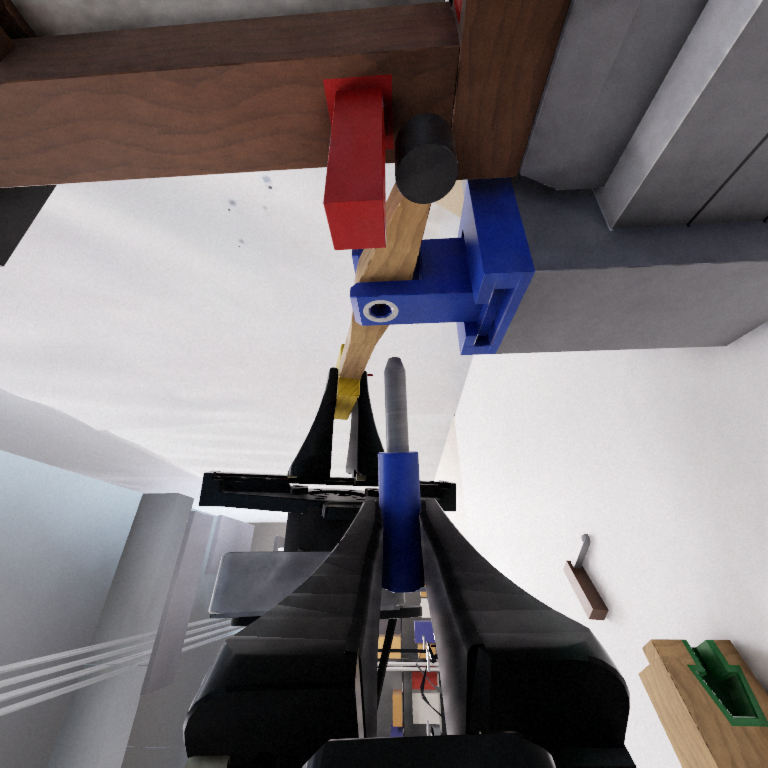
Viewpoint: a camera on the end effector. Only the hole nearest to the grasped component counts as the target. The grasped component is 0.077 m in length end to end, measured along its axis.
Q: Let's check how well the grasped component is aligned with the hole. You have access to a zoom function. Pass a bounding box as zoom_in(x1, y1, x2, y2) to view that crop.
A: zoom_in(270, 250, 480, 460)
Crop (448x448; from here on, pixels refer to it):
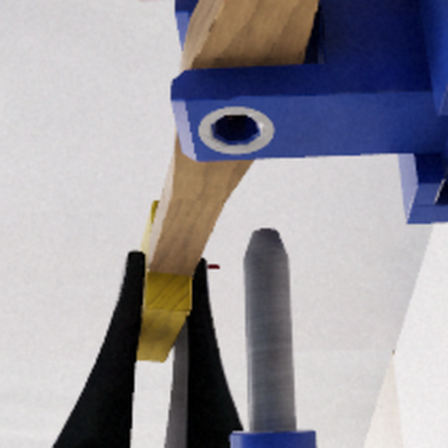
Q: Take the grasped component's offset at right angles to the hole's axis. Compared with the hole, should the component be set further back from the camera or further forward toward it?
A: Further back
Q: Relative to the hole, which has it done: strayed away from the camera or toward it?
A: toward
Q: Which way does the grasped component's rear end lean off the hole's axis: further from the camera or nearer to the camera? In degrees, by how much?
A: 15 deg further
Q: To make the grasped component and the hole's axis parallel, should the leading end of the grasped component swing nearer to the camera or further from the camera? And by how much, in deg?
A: 15 deg further
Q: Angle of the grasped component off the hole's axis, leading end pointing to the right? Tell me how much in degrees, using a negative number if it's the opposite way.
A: 0
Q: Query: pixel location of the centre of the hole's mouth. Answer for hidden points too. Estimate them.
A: (236, 131)
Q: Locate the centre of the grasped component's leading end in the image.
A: (265, 230)
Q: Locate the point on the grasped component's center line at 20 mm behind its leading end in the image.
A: (269, 345)
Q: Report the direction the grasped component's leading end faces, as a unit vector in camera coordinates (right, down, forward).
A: [-0.03, -0.98, 0.17]
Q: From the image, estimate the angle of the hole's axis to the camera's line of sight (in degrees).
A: 53
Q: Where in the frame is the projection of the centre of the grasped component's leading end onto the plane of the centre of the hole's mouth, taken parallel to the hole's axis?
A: (260, 109)
